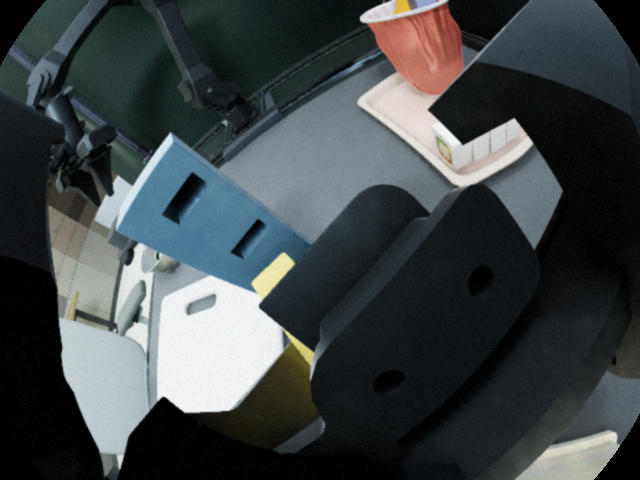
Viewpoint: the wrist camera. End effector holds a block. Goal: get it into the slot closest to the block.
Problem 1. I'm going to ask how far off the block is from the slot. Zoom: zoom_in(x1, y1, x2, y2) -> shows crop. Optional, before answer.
zoom_in(210, 190, 320, 300)
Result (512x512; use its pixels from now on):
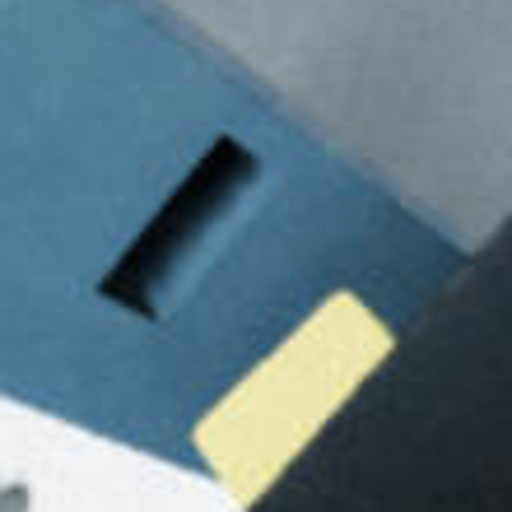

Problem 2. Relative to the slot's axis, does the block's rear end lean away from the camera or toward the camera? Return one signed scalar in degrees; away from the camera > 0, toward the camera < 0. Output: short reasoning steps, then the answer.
If it were straight, the block would be seen about 47° from end-on
It's seen about 54° from end-on
Its rear end leans 54 - 47 = 7° away from the camera, so its leading end points toward the camera
Answer: 7

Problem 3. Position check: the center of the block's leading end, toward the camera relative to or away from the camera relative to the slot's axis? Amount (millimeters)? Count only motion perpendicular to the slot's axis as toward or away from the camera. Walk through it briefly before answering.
Leading end at (285, 374), slot at (190, 232)
Gap along the axis ≈ 31.8 mm
Pushed straight in, it lands at (186, 233)
Its miss has a component of 1.5 px toward the camera
Scale that way ≈ 5.68 px/mm
Offset = 1.5 / 5.68 = 0.3 mm
Answer: toward, 0.3 mm

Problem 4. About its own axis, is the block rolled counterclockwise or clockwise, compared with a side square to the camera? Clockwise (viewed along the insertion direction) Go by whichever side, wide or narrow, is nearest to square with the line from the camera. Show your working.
Across its leading end, its midline runs from (210, 443) to (362, 303)
Square to the camera, that would run from (203, 437) to (368, 310)
So it's rolled about 9° counterclockwise
Answer: counterclockwise

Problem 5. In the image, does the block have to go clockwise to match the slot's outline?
No.

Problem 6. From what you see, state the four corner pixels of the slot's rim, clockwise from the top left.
(222, 132), (285, 176), (161, 324), (94, 290)

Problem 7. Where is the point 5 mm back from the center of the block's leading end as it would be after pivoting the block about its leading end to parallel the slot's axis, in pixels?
(304, 400)
